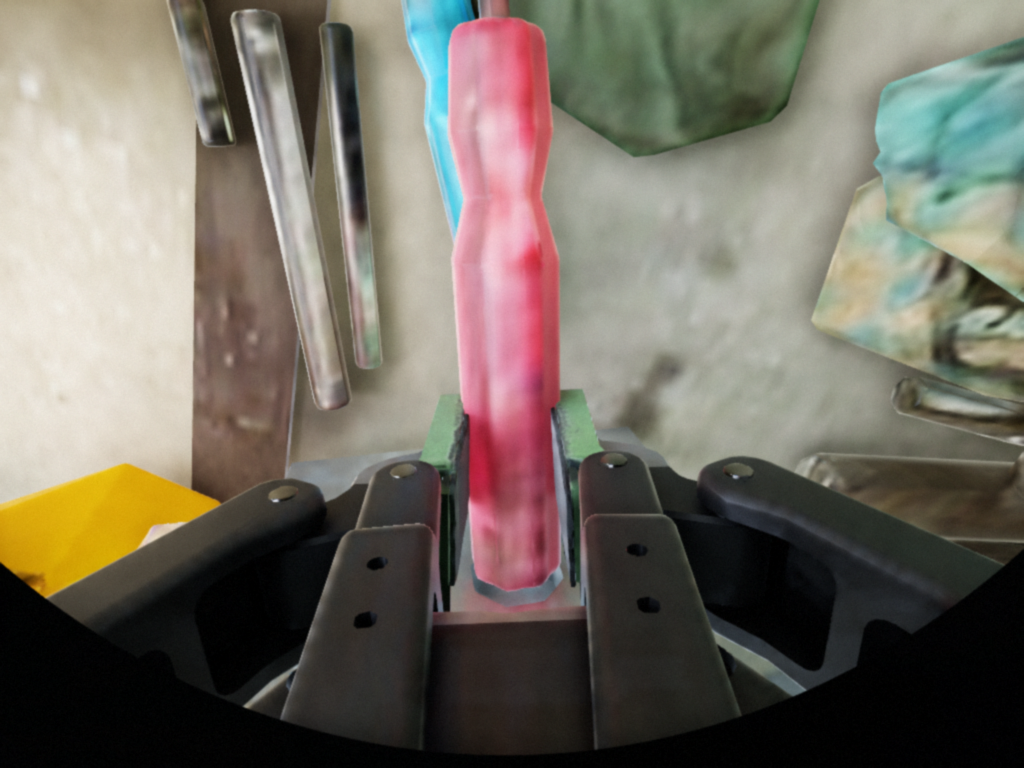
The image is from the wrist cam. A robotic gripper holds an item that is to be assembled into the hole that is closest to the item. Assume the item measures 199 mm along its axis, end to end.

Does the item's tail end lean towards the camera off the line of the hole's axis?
No
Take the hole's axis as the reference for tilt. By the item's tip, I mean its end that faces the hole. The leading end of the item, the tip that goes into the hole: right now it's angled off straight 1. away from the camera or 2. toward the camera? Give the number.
2
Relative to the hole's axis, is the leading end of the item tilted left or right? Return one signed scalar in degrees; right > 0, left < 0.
1
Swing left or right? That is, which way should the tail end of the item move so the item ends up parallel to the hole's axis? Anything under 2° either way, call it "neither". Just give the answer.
neither
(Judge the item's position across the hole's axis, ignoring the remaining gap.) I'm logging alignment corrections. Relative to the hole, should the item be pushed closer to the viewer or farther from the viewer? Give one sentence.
It should be pushed farther from the viewer.
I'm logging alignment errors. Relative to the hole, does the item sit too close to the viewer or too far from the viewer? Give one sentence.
It sits too close to the viewer.
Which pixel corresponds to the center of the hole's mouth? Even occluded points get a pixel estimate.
[516, 571]
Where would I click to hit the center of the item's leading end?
[516, 566]
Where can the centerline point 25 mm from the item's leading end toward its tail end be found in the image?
[512, 483]
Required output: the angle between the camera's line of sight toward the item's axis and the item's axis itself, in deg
52
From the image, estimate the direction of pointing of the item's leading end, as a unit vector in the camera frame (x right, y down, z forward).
[0.04, 0.94, 0.33]
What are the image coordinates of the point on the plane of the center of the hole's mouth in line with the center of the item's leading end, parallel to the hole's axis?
[516, 575]
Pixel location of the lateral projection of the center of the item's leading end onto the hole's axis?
[516, 562]
